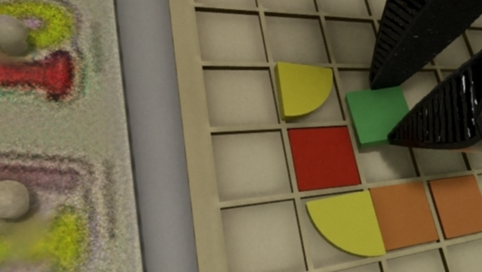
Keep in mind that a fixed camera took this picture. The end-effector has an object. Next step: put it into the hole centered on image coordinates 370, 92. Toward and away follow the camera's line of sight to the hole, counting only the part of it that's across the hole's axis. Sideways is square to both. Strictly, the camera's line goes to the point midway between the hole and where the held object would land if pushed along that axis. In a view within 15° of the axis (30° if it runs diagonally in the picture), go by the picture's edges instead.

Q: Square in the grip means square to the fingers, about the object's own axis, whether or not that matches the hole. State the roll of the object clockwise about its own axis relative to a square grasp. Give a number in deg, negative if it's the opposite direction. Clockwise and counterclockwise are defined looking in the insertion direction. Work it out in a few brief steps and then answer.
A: Across its leading end, its midline runs from (351, 122) to (406, 114)
Square in the fingers, that would run from (351, 122) to (406, 114)
So it's rolled about 0°
=> 0
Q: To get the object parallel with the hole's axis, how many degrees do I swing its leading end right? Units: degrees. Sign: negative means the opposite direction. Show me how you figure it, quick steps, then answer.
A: Leading end at (379, 118)
10 mm back along its center line: (383, 106)
If it were straight, that would be at (388, 108)
The difference has a component of 4.8 px left
At about 2.31 px/mm, that's 4.8 / 2.31 = 2.1 mm
Its tail end leans asin(2.1 / 10) = 12° that way, so its leading end points right
=> -12
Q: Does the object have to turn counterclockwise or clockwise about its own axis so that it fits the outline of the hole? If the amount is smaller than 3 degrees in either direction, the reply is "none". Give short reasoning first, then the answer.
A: Across its leading end, its midline runs from (351, 122) to (406, 114)
Matched to the hole, that would run from (351, 122) to (406, 114)
So it's rolled about 0°
=> none
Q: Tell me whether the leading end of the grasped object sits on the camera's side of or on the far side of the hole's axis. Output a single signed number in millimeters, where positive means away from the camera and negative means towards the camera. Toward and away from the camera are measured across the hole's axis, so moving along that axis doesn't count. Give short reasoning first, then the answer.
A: Leading end at (379, 118), hole at (370, 92)
Gap along the axis ≈ 4.6 mm
Pushed straight in, it lands at (375, 123)
Its miss has a component of 20.1 px towards the camera
Scale that way ≈ 1.69 px/mm
Offset = 20.1 / 1.69 = 11.9 mm
=> -11.9
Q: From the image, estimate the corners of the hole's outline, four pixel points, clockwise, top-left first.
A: (336, 67), (388, 67), (403, 118), (350, 120)
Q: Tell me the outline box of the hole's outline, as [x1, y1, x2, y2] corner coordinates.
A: [336, 67, 403, 120]
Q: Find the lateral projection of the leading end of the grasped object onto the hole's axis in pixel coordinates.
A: (374, 87)
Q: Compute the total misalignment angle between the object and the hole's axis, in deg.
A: 13 degrees
